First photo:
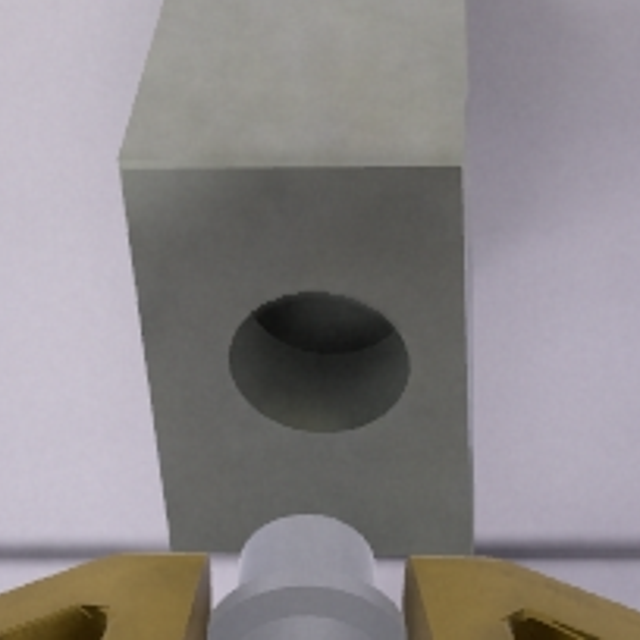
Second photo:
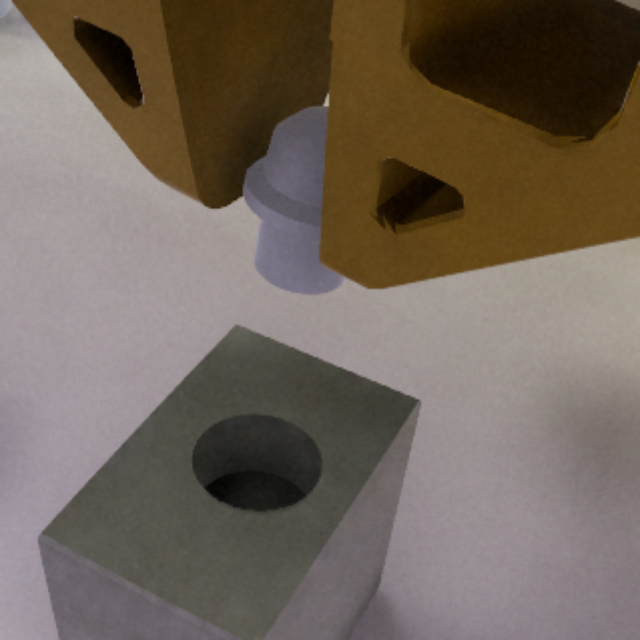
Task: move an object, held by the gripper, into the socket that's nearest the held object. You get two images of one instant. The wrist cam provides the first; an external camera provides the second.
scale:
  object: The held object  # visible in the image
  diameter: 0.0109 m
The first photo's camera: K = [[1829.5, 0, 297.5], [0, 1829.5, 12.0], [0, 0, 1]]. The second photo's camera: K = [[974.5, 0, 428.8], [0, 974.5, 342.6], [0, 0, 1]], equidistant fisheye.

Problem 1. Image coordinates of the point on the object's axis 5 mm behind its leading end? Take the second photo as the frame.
(312, 211)
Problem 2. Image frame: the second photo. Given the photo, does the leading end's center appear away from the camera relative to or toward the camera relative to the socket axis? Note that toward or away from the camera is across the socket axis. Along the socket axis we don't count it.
away
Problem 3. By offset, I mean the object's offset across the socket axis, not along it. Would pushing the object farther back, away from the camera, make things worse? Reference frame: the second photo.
Yes
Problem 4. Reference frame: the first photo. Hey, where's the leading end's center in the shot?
(307, 567)
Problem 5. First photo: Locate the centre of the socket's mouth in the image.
(319, 364)
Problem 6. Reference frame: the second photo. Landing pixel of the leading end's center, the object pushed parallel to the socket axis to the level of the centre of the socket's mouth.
(281, 444)
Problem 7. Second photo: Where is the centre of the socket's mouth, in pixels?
(257, 460)
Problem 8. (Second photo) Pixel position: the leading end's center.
(300, 265)
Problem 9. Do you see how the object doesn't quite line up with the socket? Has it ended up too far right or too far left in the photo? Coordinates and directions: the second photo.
It's ended up too far right.
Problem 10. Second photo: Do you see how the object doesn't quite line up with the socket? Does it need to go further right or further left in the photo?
It needs to go further left.
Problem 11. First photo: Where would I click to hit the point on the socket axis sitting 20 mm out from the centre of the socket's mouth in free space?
(294, 604)
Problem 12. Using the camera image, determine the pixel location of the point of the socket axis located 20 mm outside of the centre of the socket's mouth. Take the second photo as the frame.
(271, 281)
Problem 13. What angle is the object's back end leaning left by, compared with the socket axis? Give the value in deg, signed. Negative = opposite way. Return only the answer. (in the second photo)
-5
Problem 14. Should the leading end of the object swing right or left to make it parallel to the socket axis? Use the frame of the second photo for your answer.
right
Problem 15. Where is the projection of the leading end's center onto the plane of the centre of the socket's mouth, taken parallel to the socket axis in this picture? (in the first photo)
(330, 328)
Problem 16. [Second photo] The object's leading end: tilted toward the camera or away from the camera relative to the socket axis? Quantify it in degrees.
toward, 1 degree
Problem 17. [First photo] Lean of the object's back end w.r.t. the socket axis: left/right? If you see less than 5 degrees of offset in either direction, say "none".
none
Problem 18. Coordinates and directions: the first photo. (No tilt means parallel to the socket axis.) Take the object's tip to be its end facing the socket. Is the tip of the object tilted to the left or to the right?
The tip is tilted to the left.
